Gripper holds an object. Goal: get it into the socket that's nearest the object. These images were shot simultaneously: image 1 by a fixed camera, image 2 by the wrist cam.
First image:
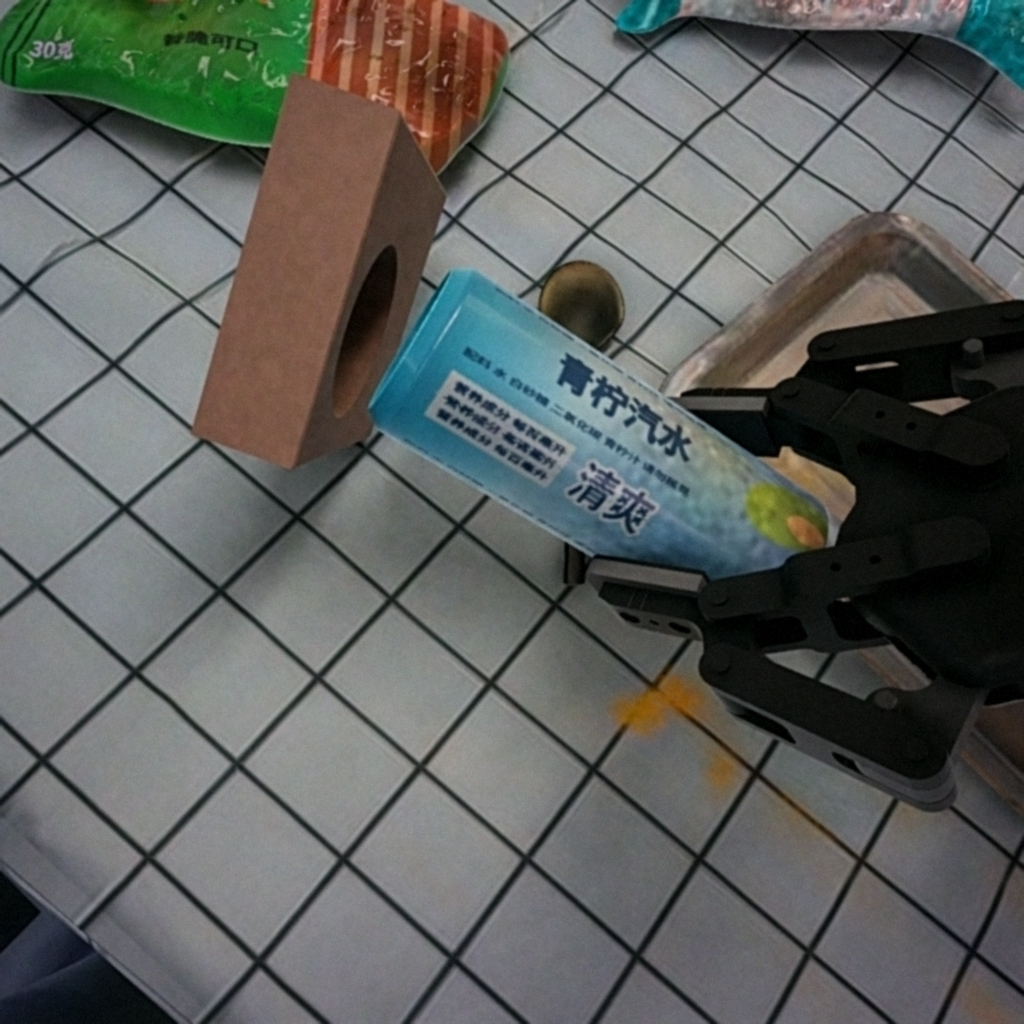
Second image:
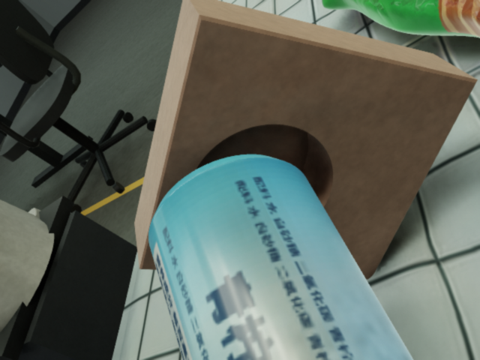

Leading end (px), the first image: [408, 339]
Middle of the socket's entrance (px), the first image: [366, 333]
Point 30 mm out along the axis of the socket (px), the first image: [458, 366]
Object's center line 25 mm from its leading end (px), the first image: [482, 386]
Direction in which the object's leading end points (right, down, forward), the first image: [-0.83, -0.49, -0.25]
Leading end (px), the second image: [226, 206]
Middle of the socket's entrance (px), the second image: [262, 192]
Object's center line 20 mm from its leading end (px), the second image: [248, 256]
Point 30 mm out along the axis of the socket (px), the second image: [289, 245]
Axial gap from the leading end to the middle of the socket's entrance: 15.9 mm
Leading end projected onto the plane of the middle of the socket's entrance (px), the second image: [216, 179]
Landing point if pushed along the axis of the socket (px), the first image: [355, 320]

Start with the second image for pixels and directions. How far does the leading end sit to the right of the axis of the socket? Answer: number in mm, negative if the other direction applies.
-13.3

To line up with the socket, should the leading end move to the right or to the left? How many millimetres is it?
13.3 mm right

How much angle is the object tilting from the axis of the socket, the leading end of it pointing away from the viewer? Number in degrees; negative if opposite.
-17

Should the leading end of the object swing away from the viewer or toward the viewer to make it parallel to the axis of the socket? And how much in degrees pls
17° away

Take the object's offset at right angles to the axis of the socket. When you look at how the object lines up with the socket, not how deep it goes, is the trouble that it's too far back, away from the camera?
No

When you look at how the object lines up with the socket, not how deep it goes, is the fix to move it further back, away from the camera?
Yes

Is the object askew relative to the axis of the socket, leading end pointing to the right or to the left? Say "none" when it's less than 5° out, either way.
none
